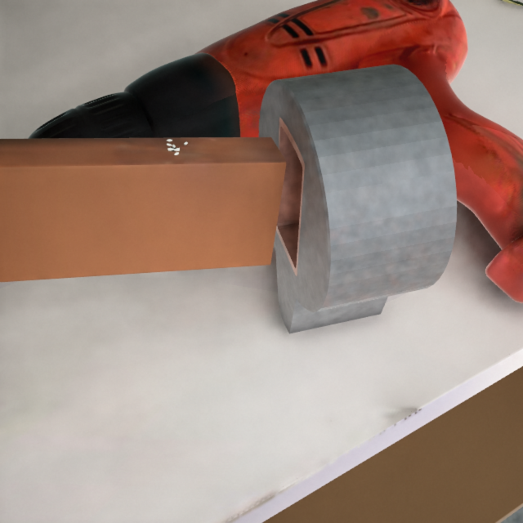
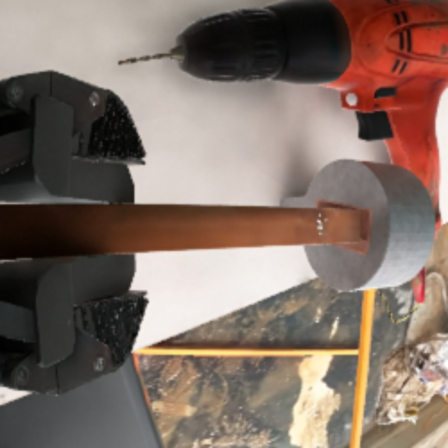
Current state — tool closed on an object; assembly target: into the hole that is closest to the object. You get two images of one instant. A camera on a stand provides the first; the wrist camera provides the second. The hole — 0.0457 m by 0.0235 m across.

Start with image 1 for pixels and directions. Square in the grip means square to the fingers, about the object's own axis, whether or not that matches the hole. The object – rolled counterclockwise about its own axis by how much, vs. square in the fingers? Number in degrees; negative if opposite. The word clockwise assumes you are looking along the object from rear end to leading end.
-2
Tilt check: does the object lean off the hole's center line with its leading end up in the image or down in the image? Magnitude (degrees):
7° down
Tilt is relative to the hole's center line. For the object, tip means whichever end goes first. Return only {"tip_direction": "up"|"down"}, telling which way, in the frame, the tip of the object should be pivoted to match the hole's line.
{"tip_direction": "up"}
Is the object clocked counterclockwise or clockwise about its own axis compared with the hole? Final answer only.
Counterclockwise
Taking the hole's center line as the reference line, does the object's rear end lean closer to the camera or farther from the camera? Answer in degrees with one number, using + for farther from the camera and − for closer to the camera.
-5
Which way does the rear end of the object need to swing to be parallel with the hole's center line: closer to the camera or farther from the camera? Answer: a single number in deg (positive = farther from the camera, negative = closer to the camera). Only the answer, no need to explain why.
5
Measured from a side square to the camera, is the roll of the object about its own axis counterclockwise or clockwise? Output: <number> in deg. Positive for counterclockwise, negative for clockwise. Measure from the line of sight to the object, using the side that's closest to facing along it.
-32
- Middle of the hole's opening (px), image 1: (288, 199)
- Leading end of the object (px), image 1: (270, 202)
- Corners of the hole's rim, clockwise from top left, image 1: (280, 122), (303, 165), (295, 269), (276, 226)
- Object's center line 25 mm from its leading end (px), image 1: (197, 204)
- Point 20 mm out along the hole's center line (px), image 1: (231, 209)
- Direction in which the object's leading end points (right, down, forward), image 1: [0.96, -0.06, 0.28]
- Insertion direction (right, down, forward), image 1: [0.96, -0.19, 0.19]
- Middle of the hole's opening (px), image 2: (340, 225)
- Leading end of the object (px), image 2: (332, 225)
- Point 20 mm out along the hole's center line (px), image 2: (314, 225)
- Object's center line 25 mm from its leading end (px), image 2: (302, 225)
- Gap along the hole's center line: 0.0064 m
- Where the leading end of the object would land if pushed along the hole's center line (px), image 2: (340, 225)
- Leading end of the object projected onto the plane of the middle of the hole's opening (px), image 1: (288, 199)
